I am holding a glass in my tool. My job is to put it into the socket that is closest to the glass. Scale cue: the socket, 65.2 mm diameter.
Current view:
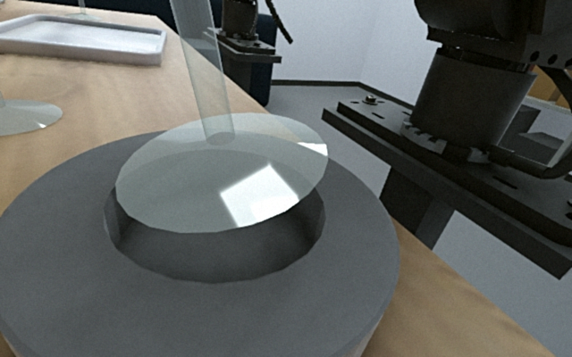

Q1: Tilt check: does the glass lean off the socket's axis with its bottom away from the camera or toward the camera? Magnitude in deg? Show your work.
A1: If it were straight, the glass would be seen about 62° from end-on
It's seen about 59° from end-on
Its rear end leans 62 - 59 = 3° toward the camera, so its bottom points away from the camera
=> away, 3 degrees
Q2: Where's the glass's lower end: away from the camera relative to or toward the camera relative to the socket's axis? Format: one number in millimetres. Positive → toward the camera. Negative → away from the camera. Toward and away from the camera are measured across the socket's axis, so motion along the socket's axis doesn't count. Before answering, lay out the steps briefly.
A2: Bottom at (225,156), socket at (223,196)
Gap along the axis ≈ 14.0 mm
Pushed straight in, it lands at (223,194)
Its miss has a component of 1.7 px away from the camera
Scale that way ≈ 1.85 px/mm
Offset = 1.7 / 1.85 = 0.9 mm
=> -0.9
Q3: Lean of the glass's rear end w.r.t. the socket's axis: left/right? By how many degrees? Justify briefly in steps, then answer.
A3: Bottom at (225,156)
30 mm back along its center line: (200,47)
If it were straight, that would be at (230,46)
The difference has a component of 29.3 px left
At about 4.39 px/mm, that's 29.3 / 4.39 = 6.7 mm
Its rear end leans asin(6.7 / 30) = 13° that way, so its bottom points right
=> left, 13 degrees
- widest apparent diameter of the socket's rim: 223 px
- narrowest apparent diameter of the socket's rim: 135 px
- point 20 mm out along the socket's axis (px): (226,139)
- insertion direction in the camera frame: [-0.15, 0.84, 0.52]
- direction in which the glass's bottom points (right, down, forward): [0.06, 0.79, 0.60]
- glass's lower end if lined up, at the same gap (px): (225,157)
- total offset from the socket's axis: 0.9 mm
